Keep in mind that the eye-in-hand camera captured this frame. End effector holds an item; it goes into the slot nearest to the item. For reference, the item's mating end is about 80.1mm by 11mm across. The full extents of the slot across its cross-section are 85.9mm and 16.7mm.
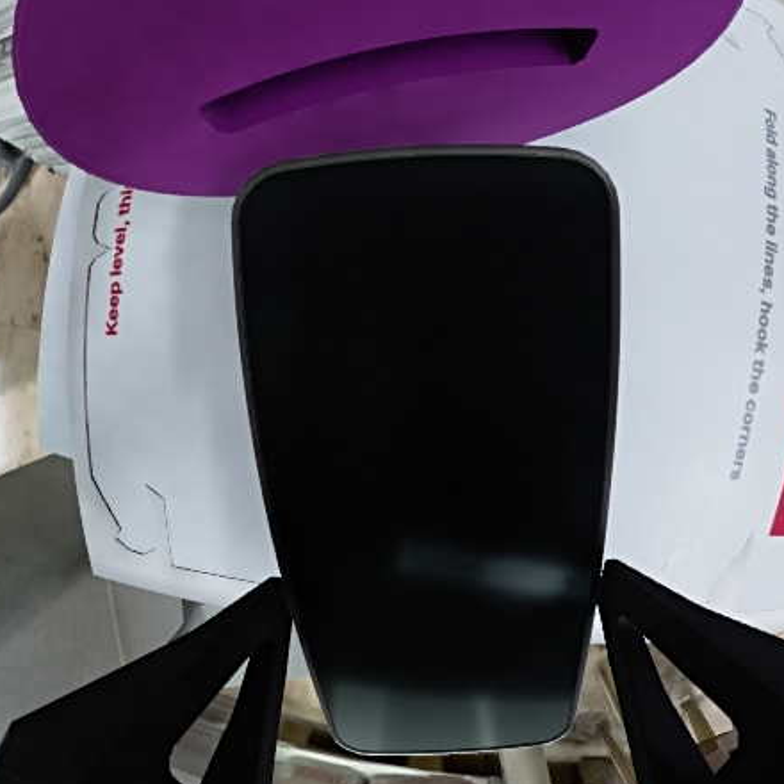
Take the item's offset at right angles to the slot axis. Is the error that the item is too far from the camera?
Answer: Yes

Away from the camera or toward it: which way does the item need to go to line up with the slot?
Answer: toward

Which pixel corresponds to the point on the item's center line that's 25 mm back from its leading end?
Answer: (425,265)

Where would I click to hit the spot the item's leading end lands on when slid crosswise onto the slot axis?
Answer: (420,146)

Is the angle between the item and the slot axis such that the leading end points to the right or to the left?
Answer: Right

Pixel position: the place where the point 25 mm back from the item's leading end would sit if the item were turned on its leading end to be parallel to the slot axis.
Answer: (448,261)

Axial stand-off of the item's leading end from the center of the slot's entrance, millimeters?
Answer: 21.6 mm

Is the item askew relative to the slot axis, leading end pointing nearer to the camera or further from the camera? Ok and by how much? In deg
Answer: 4° nearer

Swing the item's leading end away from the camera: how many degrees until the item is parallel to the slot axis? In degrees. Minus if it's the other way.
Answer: 4

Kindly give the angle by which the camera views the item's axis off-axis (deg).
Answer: 72

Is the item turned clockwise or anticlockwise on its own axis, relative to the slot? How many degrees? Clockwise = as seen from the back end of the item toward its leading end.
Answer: 1° anticlockwise

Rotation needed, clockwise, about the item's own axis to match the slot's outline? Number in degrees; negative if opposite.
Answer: 1

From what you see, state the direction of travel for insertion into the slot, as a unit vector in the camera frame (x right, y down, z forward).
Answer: [-0.22, -0.94, -0.25]

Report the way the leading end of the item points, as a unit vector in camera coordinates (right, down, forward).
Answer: [-0.03, -0.94, -0.33]

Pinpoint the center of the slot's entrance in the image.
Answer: (399,64)

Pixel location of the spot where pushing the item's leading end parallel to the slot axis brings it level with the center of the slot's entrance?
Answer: (402,68)

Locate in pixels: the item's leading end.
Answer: (422,149)

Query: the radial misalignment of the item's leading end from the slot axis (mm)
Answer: 1.8
